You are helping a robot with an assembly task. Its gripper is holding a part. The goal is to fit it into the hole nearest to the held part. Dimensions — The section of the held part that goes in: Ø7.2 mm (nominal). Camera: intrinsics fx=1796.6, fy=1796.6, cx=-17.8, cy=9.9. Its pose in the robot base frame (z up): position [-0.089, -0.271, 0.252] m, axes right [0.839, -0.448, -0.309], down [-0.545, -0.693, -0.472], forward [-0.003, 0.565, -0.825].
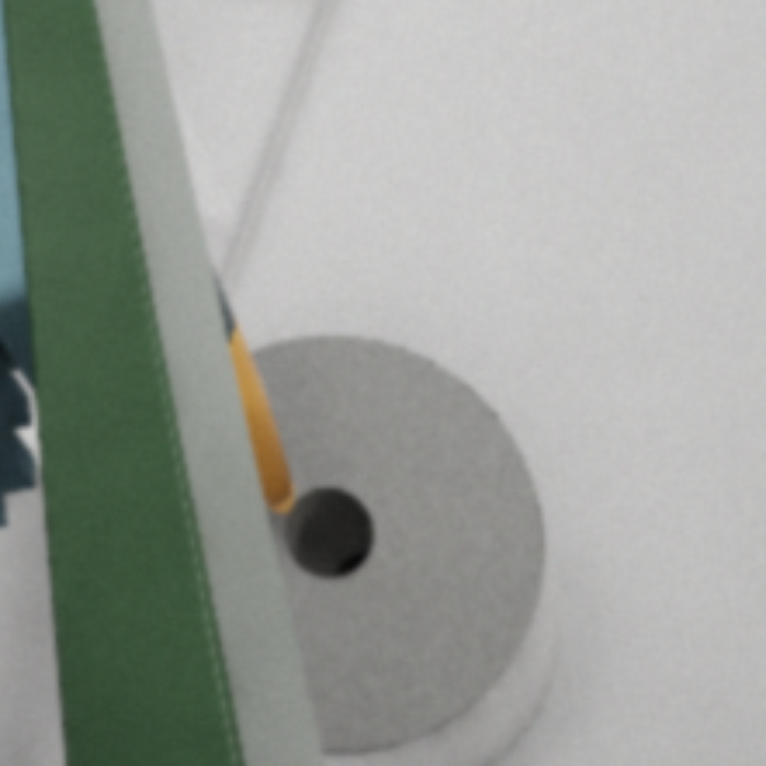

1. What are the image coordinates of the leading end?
(287, 513)
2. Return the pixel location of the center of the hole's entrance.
(328, 532)
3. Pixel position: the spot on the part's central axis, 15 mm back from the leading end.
(258, 453)
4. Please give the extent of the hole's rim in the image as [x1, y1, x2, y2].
[283, 487, 373, 578]
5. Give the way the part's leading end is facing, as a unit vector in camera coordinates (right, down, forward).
[0.32, 0.63, 0.71]
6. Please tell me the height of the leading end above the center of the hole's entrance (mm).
0.3 mm
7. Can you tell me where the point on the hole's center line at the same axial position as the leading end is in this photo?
(327, 531)
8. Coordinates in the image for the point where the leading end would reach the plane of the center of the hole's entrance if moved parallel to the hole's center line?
(287, 513)
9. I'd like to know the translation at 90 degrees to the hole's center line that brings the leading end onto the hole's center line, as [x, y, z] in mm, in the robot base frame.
[2.7, -4.2, 0.0]
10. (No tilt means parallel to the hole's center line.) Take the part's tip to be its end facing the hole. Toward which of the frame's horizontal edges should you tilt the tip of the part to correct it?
Toward the top edge
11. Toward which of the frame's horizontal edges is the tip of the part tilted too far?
Toward the bottom edge
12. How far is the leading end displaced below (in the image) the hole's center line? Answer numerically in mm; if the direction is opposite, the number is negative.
-2.4
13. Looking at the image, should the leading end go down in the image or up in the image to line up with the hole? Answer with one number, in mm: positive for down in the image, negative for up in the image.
2.4
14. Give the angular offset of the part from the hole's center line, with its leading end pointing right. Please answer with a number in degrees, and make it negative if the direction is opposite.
1
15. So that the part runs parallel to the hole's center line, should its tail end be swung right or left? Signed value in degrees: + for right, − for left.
1
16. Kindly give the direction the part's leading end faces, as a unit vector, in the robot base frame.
[-0.07, -0.18, -0.98]
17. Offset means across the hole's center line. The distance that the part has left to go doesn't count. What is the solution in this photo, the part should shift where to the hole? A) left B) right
B
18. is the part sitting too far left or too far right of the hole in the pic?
too far left
